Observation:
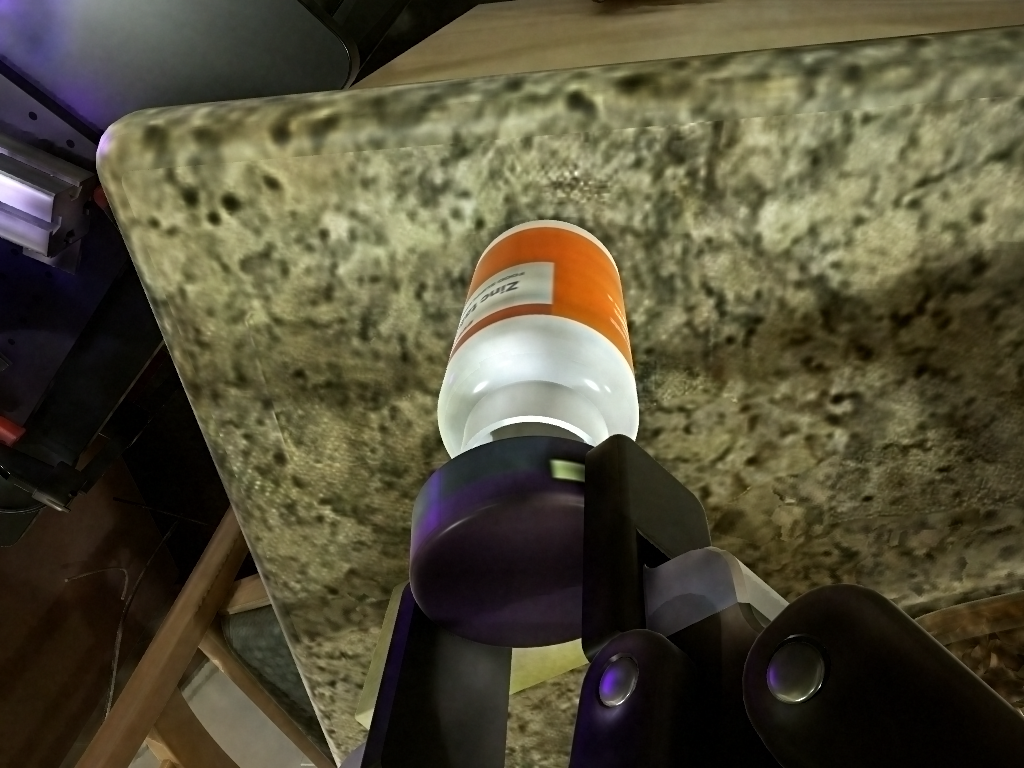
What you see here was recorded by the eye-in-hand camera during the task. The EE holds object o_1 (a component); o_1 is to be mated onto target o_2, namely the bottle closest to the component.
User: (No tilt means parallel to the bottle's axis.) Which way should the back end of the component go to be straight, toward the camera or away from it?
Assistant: Toward the camera, by 6.5°.
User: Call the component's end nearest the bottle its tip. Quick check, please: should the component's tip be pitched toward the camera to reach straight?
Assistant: No
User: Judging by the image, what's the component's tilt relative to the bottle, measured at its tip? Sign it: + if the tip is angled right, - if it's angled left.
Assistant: -8.2°
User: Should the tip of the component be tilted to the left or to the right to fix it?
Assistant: The tip should be tilted to the right.
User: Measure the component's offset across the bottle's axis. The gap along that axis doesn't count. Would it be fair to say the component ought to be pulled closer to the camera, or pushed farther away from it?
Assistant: pushed
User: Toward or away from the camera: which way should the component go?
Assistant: Away from the camera
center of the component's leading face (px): [527, 517]
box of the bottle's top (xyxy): [457, 416, 610, 535]
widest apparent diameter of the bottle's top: 154 px
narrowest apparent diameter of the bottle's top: 119 px
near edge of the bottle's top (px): [537, 415]
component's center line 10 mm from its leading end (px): [532, 565]
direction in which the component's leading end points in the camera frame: [-0.07, -0.63, 0.78]
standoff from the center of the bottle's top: 30 mm
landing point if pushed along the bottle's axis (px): [534, 418]
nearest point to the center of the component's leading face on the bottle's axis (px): [526, 582]
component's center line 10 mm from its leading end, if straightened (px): [524, 560]
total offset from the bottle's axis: 16 mm
